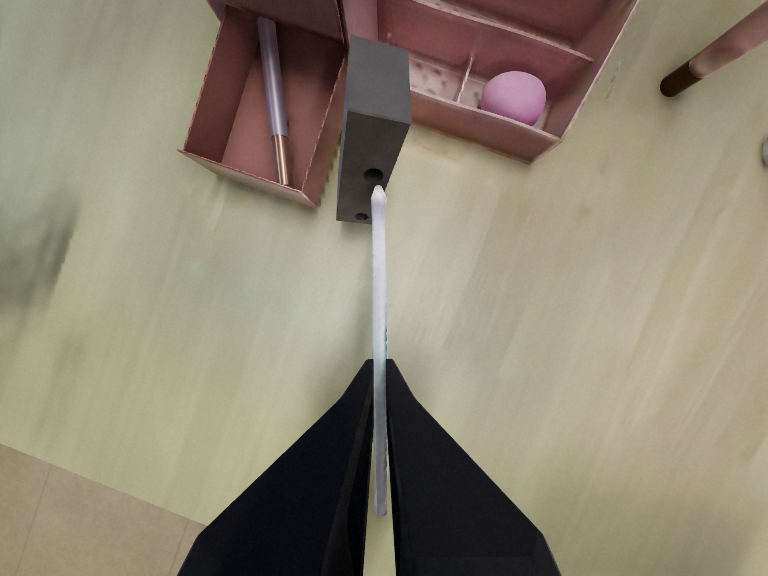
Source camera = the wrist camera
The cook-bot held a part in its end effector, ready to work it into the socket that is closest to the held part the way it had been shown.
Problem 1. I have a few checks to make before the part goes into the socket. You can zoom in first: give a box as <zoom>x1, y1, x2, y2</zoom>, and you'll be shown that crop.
<zoom>340, 170, 440, 270</zoom>
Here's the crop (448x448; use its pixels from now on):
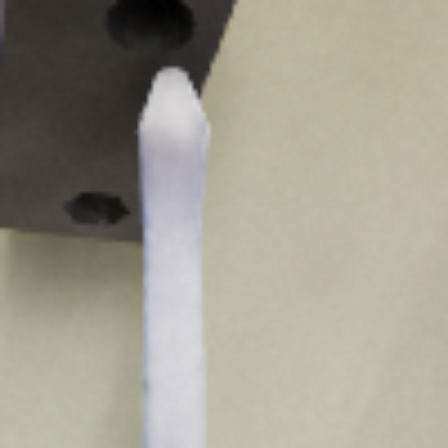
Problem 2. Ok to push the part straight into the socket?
No. Tilt the part's back end 4° to the far side, pivoting on its leading end. Shift the part 2.6 mm left and 6.8 mm to the near side. Then push it straight in.
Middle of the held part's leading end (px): (171,78)
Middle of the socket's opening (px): (150,24)
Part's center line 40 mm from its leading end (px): (173,365)
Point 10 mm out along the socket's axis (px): (150,97)
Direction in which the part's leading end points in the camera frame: [-0.01, -0.95, 0.32]
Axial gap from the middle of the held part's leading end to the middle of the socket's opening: 2.4 mm
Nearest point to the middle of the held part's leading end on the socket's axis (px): (150,41)
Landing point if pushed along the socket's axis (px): (171,62)
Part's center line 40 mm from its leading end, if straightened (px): (173,376)
